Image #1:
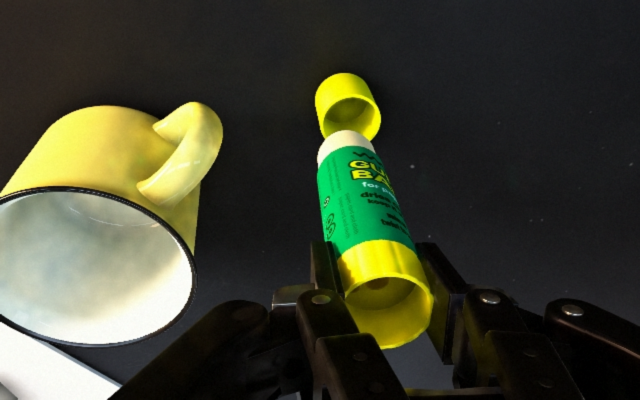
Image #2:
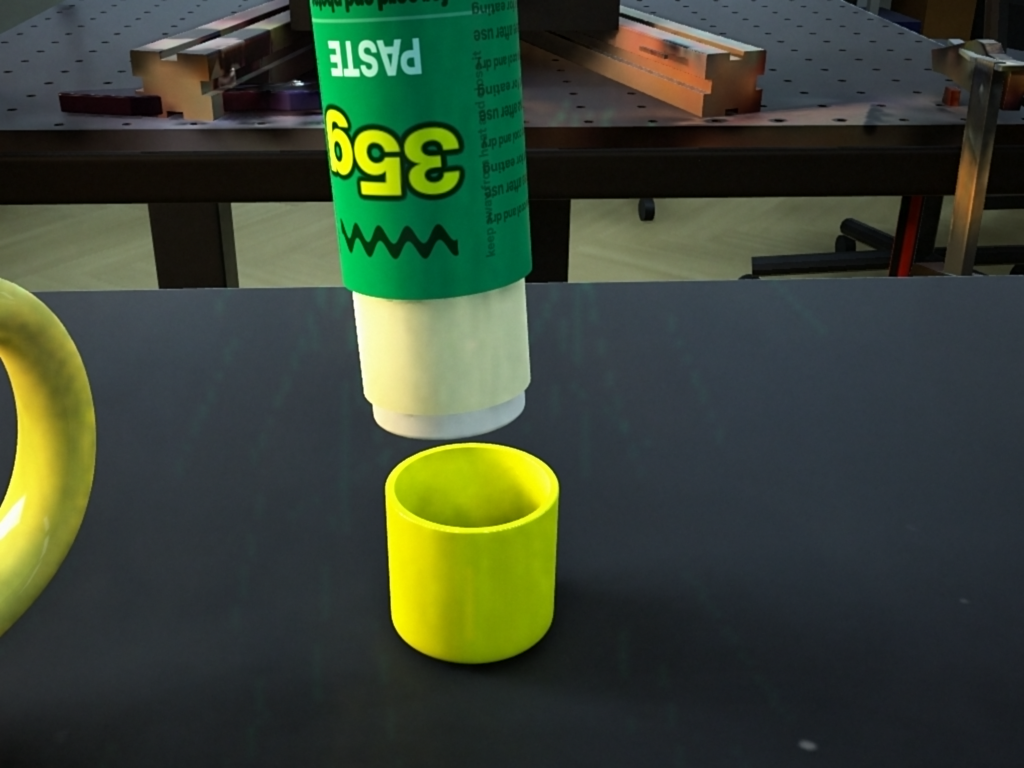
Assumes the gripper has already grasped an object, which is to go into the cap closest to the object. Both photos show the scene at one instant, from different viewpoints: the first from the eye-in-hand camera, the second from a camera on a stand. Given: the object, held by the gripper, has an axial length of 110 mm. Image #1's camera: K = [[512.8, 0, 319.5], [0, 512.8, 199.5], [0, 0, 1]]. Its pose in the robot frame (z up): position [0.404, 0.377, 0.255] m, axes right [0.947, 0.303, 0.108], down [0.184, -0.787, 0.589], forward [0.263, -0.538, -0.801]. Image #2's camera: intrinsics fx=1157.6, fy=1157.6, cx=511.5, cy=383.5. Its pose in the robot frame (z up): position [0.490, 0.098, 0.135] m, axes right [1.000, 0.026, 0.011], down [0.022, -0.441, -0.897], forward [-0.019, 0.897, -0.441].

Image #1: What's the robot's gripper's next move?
Swing the object's tail end 6.7° to the far side, pivoting on its leading end. Shift the object 7 mm right and 5 mm to the near side. Then guide it straight in.
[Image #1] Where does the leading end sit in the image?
(345, 153)
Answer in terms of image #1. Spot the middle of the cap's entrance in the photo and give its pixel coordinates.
(350, 122)
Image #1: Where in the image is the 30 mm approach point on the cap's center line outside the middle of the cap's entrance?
(360, 154)
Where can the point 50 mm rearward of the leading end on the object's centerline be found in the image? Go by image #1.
(358, 207)
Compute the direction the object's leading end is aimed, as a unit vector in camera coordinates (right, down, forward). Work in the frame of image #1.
[-0.06, -0.50, 0.86]
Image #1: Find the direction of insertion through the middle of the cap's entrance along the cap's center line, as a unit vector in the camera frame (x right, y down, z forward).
[-0.11, -0.59, 0.80]
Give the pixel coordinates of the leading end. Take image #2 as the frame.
(450, 411)
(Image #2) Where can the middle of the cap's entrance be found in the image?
(472, 485)
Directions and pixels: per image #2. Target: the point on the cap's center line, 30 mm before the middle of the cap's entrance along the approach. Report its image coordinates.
(471, 329)
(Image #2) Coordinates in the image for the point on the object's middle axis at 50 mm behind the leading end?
(422, 100)
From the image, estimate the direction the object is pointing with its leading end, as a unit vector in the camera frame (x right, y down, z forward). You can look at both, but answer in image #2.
[0.06, 0.93, 0.36]
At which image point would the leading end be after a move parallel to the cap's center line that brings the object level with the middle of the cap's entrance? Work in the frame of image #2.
(451, 507)
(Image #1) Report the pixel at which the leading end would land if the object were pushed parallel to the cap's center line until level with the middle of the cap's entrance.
(339, 134)
